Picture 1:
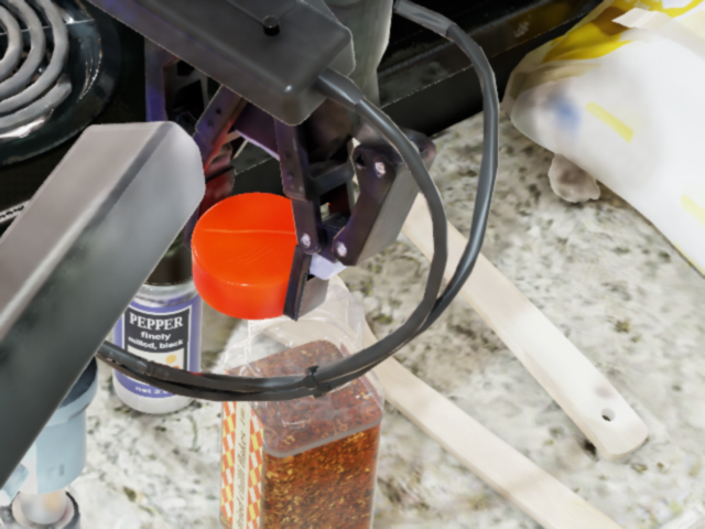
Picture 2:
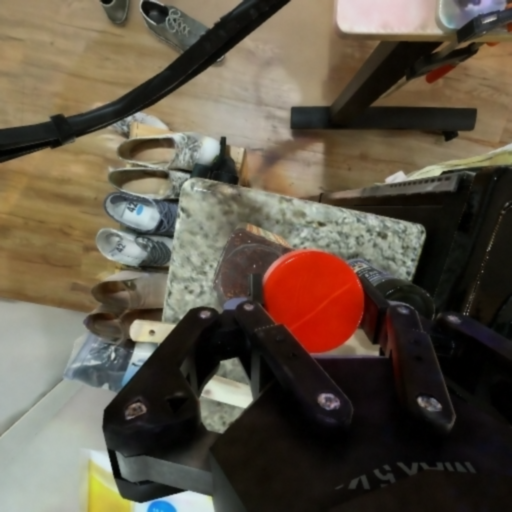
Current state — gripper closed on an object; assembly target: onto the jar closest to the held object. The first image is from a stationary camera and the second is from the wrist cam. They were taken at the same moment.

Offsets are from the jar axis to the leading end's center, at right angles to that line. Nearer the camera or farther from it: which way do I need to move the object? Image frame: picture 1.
Nearer the camera.
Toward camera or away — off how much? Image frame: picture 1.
20 mm away from the camera.
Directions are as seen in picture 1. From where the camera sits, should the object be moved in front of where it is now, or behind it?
in front
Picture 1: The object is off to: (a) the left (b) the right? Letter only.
a
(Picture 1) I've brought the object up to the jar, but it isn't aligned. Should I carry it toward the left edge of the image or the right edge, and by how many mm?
The right edge, 22 mm
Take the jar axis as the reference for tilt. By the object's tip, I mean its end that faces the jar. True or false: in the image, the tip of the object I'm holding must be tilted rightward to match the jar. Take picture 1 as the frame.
False
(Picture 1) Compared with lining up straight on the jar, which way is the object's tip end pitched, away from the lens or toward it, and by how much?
Away from the lens, 5.0°
